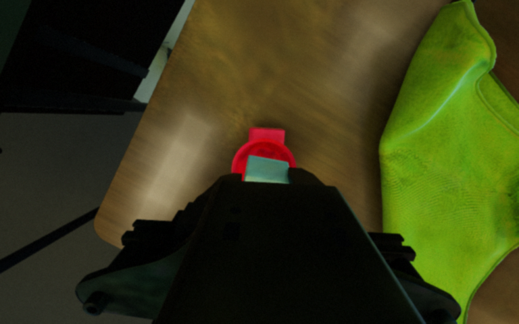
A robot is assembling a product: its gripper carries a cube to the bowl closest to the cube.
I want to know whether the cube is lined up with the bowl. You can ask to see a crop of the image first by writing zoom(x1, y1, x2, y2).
zoom(200, 120, 340, 260)
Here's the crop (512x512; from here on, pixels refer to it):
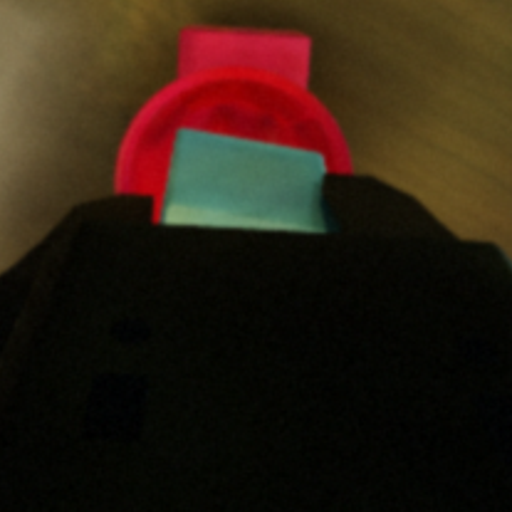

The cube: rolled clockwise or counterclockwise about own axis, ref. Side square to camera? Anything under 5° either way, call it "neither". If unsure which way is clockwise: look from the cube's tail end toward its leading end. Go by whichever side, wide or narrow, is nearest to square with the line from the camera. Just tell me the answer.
clockwise

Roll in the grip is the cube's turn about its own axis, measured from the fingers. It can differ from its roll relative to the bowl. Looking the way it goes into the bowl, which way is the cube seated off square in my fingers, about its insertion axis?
Clockwise

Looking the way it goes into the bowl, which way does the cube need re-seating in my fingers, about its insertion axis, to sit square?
Counterclockwise

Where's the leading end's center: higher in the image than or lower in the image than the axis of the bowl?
higher

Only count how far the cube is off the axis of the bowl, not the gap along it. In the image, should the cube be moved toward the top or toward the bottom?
Bottom

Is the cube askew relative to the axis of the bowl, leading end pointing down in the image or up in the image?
up

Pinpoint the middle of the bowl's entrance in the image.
(233, 185)

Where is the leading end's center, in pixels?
(235, 202)

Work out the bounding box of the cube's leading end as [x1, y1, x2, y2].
[153, 123, 323, 273]

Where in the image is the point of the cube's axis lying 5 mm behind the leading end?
(235, 218)

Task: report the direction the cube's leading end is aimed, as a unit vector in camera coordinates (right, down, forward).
[0.02, -0.46, 0.89]

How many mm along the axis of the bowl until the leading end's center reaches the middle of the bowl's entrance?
Can't tell exactly when looking along the axis: roughly 22 to 39 mm. A side view would help.

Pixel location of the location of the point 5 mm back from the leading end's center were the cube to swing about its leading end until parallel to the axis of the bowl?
(235, 210)

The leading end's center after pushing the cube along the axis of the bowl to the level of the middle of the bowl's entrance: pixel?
(234, 164)
